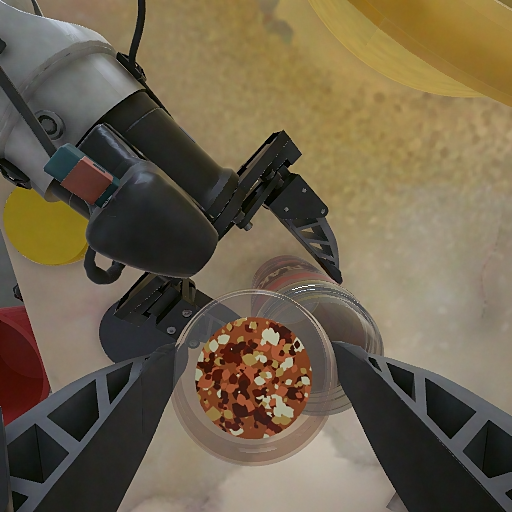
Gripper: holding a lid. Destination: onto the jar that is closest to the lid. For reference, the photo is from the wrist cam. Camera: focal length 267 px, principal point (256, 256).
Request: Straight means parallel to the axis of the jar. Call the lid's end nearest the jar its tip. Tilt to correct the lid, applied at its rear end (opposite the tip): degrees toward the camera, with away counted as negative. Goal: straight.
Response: -13°
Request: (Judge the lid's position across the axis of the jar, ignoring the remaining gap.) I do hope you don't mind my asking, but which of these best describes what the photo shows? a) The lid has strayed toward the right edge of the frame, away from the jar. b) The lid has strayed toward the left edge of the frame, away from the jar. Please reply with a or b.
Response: b
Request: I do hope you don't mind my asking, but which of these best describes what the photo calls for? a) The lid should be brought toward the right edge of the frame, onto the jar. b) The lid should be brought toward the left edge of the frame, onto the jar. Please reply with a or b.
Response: a
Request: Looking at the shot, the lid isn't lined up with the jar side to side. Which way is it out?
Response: Left
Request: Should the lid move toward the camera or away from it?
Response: away
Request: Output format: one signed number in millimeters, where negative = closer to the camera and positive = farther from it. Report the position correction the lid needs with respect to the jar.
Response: 10
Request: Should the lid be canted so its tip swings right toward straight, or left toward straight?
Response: Right
